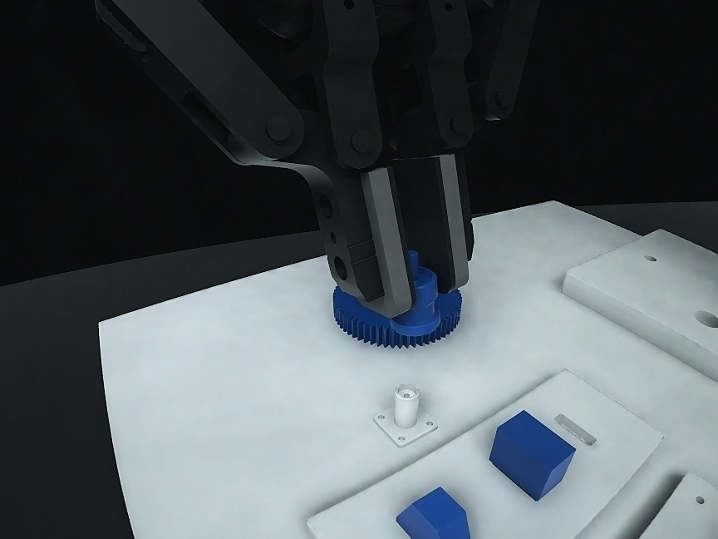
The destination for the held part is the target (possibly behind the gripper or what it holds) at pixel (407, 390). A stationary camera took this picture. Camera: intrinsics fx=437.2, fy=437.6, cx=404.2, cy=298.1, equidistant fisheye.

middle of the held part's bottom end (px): [415, 322]
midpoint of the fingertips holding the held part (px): [407, 270]
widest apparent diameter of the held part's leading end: 50 px
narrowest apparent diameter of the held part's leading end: 28 px
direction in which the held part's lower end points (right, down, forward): [0.06, 0.86, 0.51]
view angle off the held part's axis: 56 degrees
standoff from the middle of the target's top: 29.0 mm
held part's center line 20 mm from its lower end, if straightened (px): [419, 260]
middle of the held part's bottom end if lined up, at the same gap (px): [410, 318]
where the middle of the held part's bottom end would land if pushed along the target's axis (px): [411, 395]
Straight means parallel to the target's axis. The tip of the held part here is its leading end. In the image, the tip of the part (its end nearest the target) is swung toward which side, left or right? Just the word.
right
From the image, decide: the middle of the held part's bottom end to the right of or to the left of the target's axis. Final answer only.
right
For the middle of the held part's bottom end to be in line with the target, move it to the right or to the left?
left
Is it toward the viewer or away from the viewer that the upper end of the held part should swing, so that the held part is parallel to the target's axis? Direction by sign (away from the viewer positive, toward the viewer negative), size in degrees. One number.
0
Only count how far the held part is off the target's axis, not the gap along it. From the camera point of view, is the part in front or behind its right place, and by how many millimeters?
In front, 2.2 mm
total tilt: 6 degrees
